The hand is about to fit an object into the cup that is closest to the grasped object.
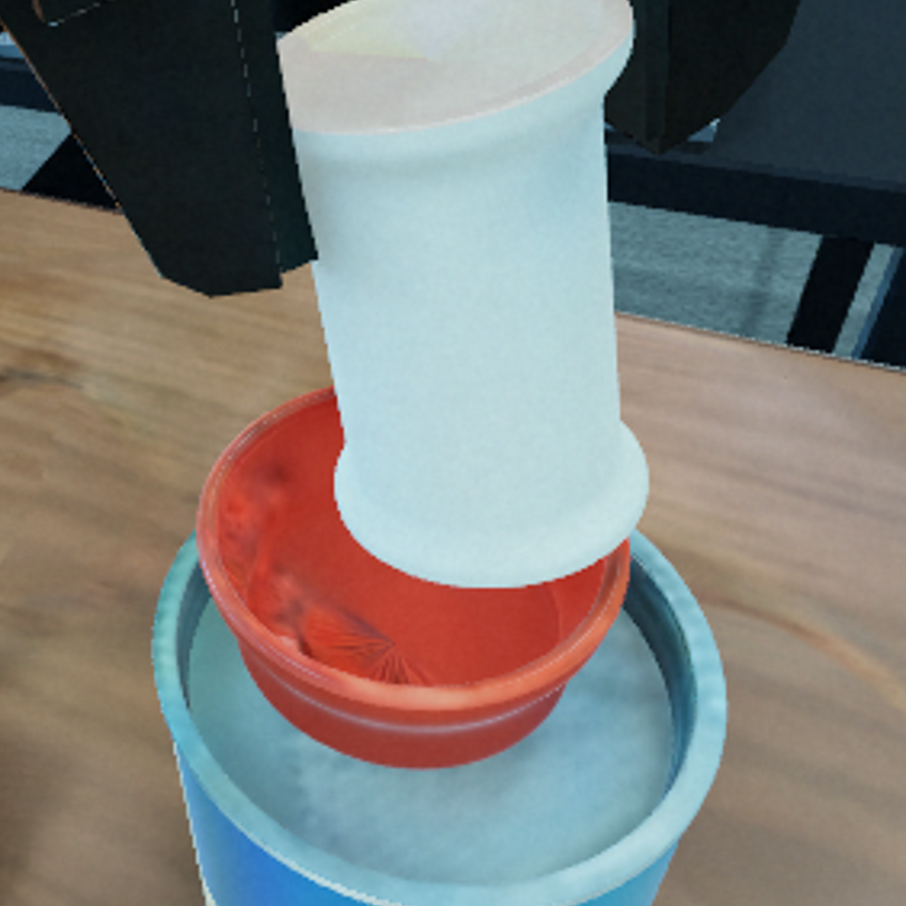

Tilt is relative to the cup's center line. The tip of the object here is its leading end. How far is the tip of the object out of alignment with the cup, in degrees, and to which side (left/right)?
9 degrees, right

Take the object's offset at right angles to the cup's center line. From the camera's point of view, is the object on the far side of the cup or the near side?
The near side

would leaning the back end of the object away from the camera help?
no

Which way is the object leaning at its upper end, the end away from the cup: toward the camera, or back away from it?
Back away from it

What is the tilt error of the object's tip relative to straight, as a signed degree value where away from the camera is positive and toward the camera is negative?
-7°

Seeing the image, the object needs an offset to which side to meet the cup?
The left

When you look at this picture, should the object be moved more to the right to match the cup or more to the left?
left
